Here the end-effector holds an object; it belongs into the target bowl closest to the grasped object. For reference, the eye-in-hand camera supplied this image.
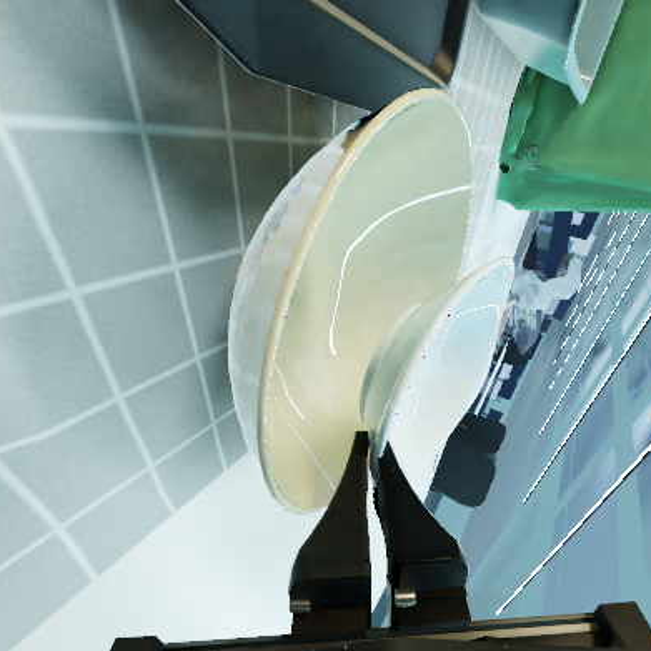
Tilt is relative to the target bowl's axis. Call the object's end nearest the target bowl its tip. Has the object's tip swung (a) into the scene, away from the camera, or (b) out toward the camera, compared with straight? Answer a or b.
a

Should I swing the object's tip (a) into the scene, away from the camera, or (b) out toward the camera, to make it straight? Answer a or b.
b

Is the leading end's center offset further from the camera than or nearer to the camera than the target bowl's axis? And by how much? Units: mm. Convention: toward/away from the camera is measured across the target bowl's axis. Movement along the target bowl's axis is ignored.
Can't tell exactly from this view: somewhere between 18 mm nearer and 4 mm nearer. I'd look again from closer, or from another side.

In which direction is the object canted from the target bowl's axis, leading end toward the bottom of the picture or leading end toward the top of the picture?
up

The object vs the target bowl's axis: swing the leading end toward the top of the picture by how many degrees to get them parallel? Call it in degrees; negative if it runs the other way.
-3
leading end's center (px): (400, 367)
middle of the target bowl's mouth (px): (397, 339)
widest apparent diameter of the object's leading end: 137 px
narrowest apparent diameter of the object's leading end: 53 px
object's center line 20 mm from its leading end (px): (431, 382)
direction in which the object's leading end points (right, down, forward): [-0.81, -0.45, 0.39]
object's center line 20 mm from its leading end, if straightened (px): (433, 380)
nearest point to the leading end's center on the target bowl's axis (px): (414, 345)
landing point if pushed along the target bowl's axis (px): (383, 360)
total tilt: 8 degrees
